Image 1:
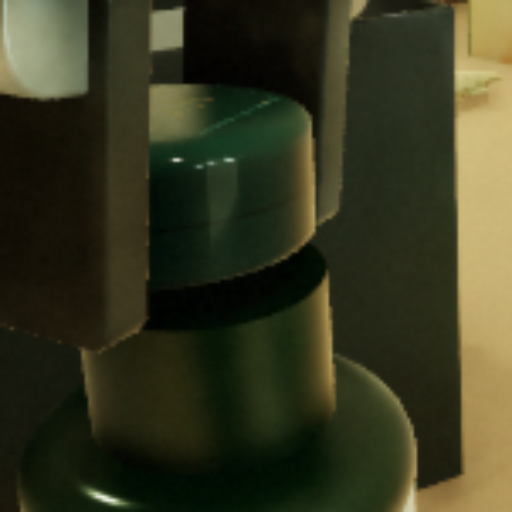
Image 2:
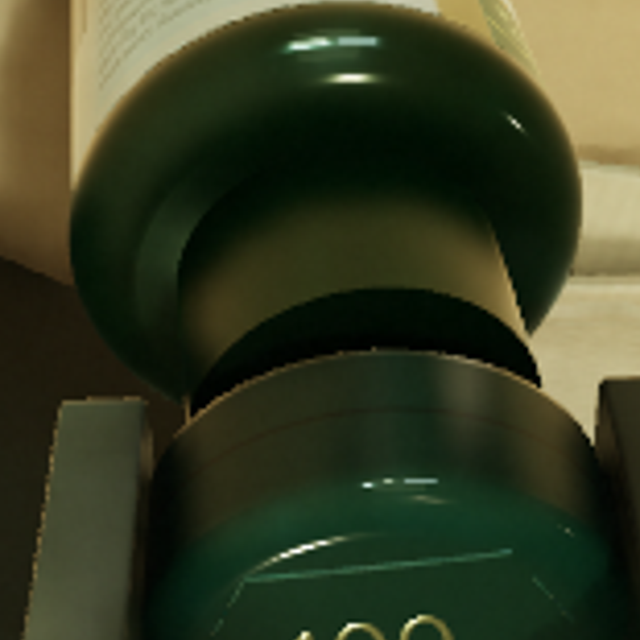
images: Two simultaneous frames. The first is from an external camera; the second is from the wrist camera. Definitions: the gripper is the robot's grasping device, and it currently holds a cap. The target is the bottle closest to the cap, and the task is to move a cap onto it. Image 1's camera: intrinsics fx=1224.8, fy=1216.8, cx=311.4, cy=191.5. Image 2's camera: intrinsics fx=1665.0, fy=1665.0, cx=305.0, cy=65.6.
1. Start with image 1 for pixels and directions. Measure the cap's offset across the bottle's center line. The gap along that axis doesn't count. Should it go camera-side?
Yes.

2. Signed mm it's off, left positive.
4.9 mm

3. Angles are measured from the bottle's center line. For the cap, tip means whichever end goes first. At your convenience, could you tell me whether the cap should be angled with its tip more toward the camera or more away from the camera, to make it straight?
Away

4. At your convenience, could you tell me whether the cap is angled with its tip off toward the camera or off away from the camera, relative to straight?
Toward
